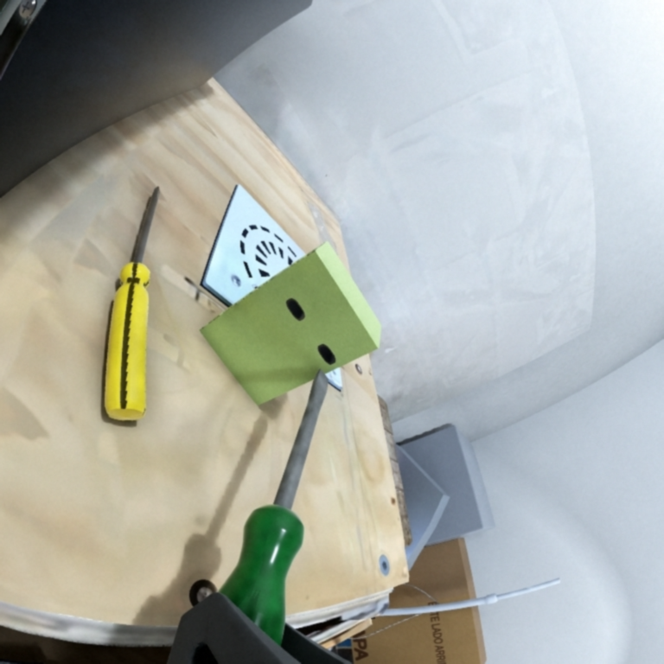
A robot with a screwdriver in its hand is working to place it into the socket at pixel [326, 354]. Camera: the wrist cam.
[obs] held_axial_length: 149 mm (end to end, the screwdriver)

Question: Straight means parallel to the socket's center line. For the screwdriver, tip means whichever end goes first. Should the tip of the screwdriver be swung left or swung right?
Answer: It should be swung right.
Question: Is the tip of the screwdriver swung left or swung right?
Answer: It's swung left.
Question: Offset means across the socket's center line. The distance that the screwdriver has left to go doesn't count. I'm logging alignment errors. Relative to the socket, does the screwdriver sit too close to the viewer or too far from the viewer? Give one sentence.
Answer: It sits too far from the viewer.
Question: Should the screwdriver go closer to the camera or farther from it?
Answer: Closer
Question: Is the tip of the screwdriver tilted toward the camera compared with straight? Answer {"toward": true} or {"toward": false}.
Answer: {"toward": true}
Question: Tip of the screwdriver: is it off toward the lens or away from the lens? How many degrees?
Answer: Toward the lens, 4°
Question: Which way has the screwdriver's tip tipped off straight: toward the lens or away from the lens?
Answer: Toward the lens, by 4°.
